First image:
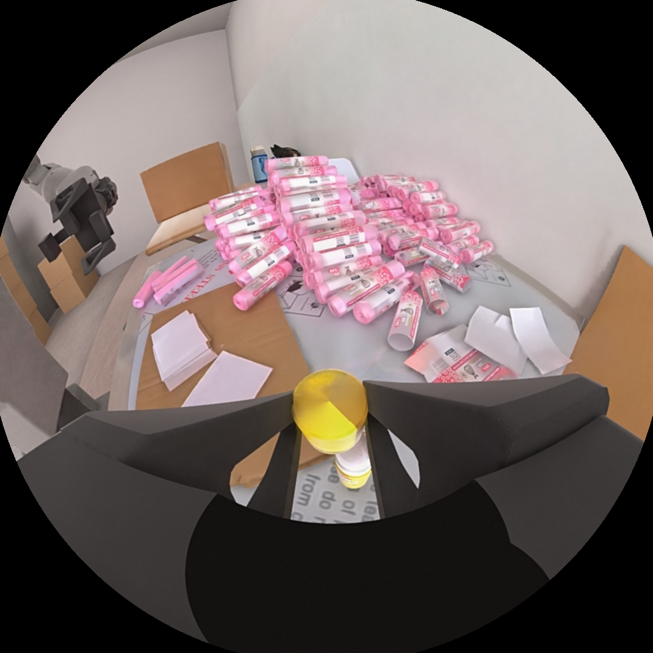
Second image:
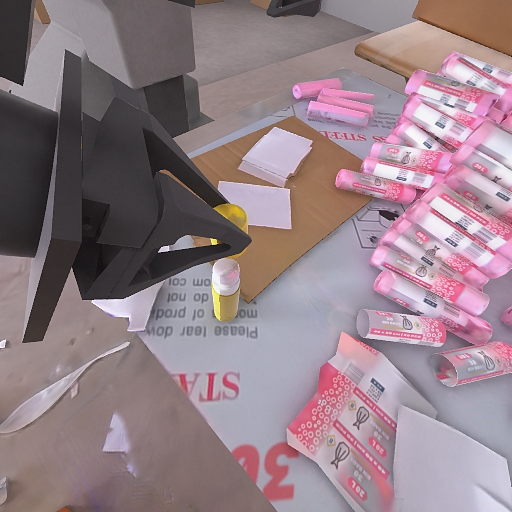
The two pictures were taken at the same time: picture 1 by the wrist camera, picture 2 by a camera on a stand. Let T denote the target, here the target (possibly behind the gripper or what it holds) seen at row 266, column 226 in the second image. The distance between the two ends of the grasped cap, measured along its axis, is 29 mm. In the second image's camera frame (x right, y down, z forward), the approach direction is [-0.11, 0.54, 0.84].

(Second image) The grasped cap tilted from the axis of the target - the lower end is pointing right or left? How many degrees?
Right, 4 degrees
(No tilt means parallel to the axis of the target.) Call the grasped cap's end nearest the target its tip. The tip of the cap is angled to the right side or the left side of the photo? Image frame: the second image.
It is angled to the right side.
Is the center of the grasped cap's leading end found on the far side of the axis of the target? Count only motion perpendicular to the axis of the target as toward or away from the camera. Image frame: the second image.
Yes
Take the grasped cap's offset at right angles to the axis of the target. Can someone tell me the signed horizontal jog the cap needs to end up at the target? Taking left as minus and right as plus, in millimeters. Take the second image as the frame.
-2 mm
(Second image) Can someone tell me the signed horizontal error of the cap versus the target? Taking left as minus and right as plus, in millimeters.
+2 mm
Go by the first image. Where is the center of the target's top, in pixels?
(355, 445)
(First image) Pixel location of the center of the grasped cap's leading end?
(333, 425)
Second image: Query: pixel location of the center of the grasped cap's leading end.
(230, 243)
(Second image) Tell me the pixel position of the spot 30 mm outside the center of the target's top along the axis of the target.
(226, 243)
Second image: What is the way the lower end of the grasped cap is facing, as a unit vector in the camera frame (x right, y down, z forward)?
[-0.03, 0.50, 0.87]
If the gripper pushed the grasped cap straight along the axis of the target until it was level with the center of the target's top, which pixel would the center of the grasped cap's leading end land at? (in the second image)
(229, 254)
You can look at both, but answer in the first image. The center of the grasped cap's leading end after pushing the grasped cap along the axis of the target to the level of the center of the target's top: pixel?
(335, 436)
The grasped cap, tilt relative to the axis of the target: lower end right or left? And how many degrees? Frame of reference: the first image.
Left, 1 degree
